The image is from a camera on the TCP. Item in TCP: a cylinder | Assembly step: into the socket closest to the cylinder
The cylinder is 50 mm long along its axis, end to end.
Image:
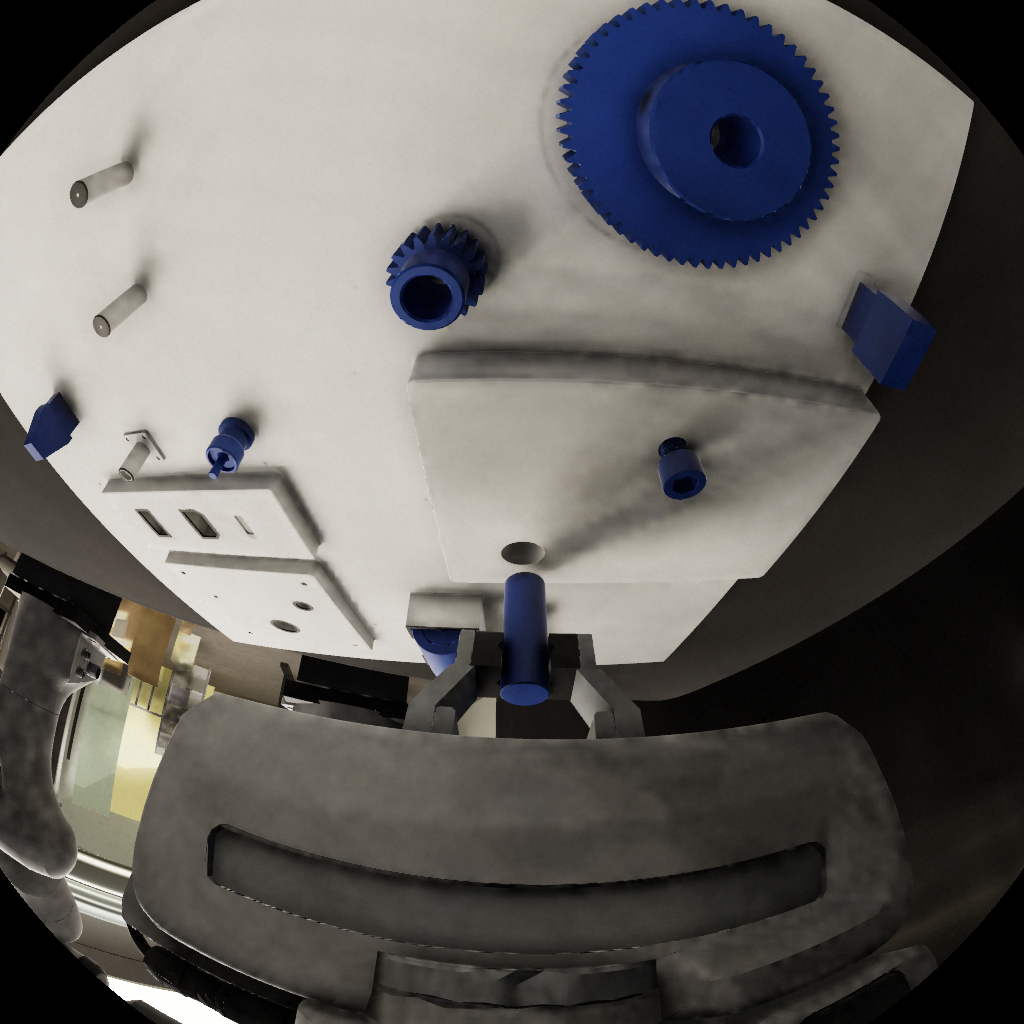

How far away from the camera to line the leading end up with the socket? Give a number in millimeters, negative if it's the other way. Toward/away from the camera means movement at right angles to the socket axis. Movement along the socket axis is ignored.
-10.3

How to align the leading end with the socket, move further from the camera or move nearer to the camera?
nearer

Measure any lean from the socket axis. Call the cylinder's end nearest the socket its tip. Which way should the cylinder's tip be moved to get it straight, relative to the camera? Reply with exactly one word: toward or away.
toward

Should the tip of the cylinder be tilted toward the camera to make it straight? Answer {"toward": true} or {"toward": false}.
{"toward": true}

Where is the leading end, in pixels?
(524, 585)

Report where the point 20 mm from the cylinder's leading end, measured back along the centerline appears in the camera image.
(524, 624)

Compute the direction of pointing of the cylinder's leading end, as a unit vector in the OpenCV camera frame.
[0.02, -0.60, 0.80]

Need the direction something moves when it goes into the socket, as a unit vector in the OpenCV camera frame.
[0.01, -0.79, 0.61]

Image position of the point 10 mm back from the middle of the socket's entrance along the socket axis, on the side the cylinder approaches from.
(523, 576)

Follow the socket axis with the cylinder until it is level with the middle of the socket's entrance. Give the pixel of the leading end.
(524, 567)

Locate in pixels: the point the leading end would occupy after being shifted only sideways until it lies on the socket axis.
(523, 572)

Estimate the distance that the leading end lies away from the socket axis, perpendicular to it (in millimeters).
10.3 mm
